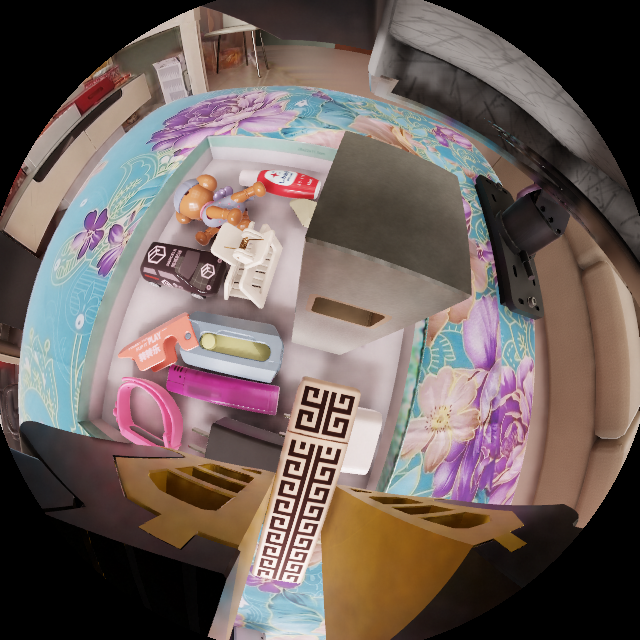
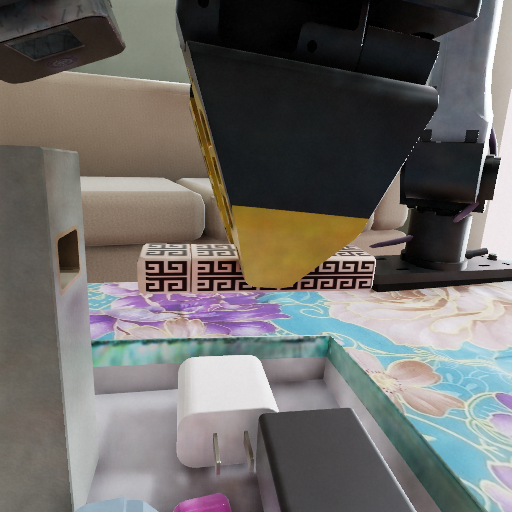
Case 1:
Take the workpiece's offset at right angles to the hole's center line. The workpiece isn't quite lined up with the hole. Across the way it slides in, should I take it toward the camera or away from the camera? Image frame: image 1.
toward
